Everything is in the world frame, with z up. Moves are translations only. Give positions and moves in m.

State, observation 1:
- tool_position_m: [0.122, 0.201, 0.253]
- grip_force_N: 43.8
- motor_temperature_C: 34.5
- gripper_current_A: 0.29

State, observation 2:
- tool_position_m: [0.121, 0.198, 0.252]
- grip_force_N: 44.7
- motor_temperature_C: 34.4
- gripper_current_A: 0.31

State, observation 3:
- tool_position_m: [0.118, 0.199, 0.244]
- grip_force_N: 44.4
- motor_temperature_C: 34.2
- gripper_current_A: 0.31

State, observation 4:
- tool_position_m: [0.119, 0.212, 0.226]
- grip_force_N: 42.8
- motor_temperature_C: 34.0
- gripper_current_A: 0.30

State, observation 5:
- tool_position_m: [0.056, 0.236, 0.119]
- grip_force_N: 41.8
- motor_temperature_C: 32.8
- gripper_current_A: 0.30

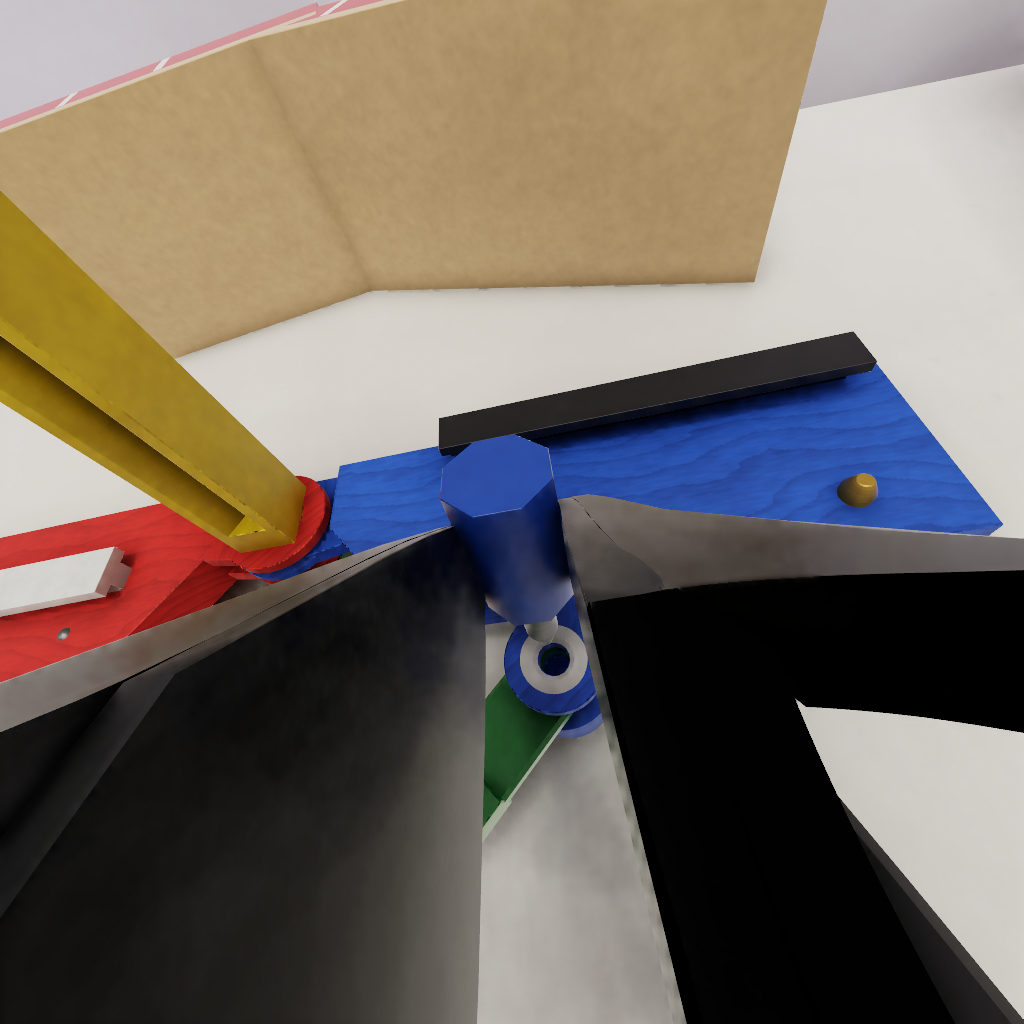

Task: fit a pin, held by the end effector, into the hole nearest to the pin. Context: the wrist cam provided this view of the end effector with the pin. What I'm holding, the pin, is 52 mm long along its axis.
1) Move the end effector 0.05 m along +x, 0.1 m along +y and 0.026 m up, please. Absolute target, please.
[0.106, 0.336, 0.145]

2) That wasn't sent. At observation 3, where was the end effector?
[0.118, 0.199, 0.244]

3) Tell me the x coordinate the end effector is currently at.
0.056
